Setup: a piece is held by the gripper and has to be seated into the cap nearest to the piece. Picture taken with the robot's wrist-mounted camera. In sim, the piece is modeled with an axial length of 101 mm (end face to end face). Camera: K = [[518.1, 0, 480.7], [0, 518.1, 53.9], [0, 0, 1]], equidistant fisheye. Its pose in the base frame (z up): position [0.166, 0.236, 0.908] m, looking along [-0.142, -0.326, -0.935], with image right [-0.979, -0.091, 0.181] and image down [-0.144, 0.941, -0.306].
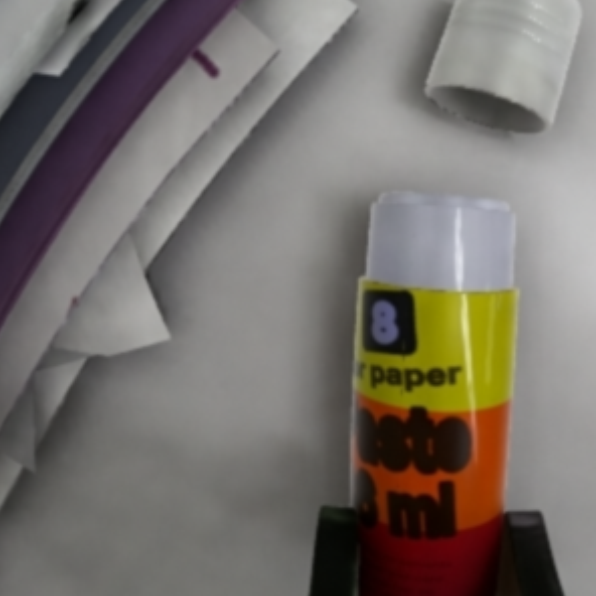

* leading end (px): [444, 199]
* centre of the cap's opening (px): [486, 111]
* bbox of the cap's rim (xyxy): [427, 85, 546, 133]
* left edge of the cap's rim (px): [427, 92]
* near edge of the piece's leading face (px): [445, 193]
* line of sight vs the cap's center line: 75°
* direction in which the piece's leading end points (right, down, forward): [0.05, -0.93, 0.36]
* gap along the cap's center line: 22 mm
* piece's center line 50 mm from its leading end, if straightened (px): [364, 437]
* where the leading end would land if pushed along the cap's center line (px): [479, 93]
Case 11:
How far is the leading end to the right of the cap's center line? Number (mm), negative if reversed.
-3
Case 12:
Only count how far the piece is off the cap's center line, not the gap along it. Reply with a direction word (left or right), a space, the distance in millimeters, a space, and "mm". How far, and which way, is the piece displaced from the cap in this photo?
left 3 mm
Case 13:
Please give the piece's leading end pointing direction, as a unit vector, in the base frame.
[0.03, -1.00, -0.04]
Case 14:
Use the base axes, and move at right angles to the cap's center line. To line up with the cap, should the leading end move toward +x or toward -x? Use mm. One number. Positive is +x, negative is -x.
-4
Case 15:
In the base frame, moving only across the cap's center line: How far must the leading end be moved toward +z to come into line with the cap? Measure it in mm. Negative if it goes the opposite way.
-11
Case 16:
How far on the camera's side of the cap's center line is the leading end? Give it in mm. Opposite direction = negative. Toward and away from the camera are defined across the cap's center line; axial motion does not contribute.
11
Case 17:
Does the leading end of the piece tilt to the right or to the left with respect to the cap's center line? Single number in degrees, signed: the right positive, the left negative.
-14
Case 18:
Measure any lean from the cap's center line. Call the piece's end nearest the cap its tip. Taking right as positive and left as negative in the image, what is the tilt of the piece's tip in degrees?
-14°
